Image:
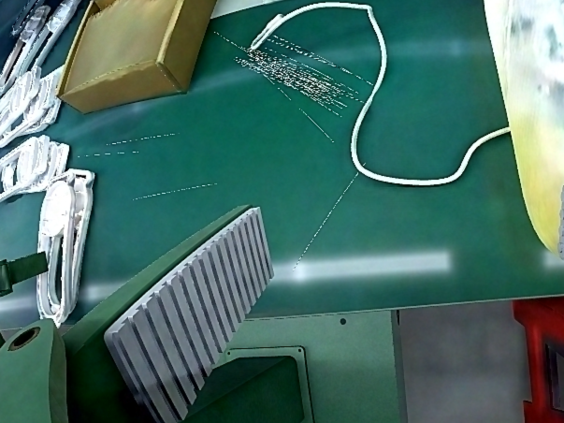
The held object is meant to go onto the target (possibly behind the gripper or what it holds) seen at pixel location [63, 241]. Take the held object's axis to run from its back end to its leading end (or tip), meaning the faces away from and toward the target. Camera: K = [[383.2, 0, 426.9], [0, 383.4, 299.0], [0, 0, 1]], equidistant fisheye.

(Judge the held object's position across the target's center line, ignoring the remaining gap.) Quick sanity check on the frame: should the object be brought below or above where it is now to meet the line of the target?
Above

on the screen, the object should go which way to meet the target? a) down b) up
b

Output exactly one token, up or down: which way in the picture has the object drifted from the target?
down

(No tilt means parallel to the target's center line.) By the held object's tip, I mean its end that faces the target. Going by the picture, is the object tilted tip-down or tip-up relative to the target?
tip-down
